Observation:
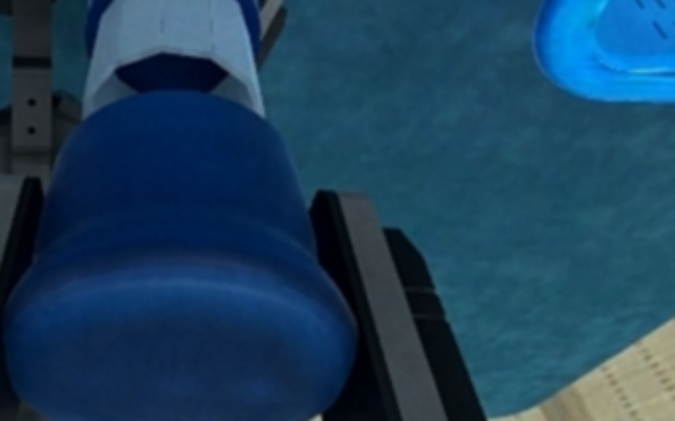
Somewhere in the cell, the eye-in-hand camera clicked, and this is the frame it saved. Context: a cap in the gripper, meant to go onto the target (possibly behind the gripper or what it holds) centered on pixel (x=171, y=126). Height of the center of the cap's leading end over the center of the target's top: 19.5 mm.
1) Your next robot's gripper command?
It's lined up and straight, so slide it straight on.
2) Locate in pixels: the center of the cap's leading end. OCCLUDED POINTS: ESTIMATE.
(173, 191)
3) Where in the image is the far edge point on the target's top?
(170, 191)
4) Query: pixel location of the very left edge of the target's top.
(79, 126)
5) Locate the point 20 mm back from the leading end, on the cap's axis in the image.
(173, 277)
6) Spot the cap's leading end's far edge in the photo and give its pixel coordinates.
(172, 267)
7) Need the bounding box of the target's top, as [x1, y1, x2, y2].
[80, 45, 264, 191]
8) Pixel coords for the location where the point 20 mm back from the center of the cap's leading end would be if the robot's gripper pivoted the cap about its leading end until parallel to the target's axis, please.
(172, 280)
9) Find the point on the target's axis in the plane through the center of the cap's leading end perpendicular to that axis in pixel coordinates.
(170, 191)
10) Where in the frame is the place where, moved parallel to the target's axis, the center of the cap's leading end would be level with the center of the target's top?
(173, 126)
